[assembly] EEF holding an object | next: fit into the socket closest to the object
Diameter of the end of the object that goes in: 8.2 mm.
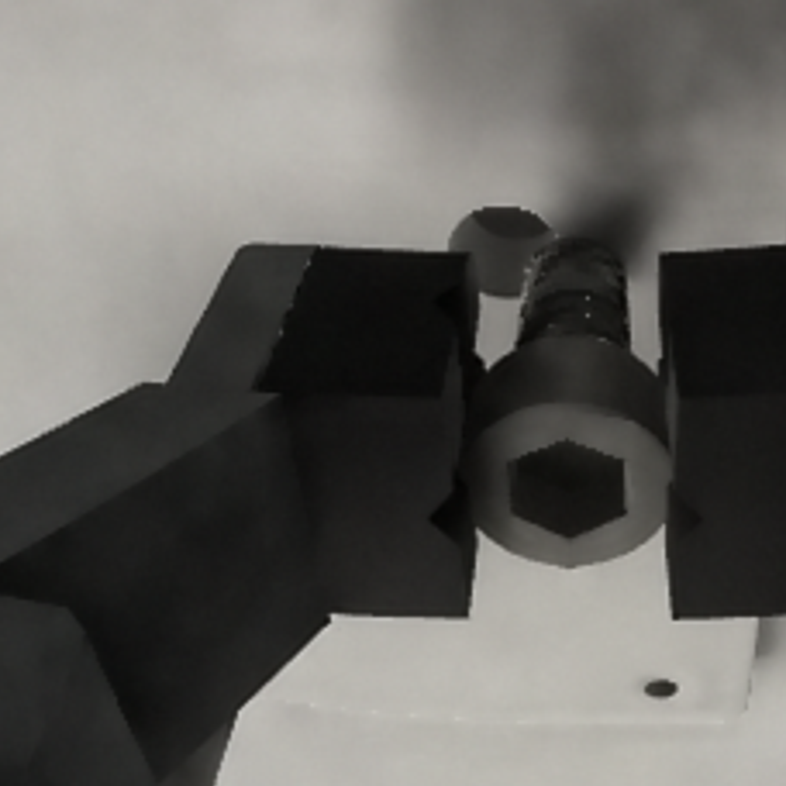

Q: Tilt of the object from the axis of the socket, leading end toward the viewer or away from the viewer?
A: Away
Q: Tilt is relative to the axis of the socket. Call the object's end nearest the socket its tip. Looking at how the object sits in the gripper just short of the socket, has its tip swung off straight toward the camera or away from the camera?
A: Its tip has swung 8° away from the camera.
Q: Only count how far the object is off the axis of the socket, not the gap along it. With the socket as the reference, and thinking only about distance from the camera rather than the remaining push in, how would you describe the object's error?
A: Further from the camera than the target
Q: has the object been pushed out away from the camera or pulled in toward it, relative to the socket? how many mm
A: pushed out away from the camera, 1.1 mm
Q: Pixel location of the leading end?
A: [575, 279]
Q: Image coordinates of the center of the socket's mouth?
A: [505, 254]
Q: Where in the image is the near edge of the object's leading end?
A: [581, 233]
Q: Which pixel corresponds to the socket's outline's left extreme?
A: [449, 246]
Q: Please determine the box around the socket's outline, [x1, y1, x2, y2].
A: [450, 207, 560, 297]
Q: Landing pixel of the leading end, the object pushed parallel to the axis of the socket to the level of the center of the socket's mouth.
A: [575, 273]
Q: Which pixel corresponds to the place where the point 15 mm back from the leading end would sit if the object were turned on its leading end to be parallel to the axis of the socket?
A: [566, 400]
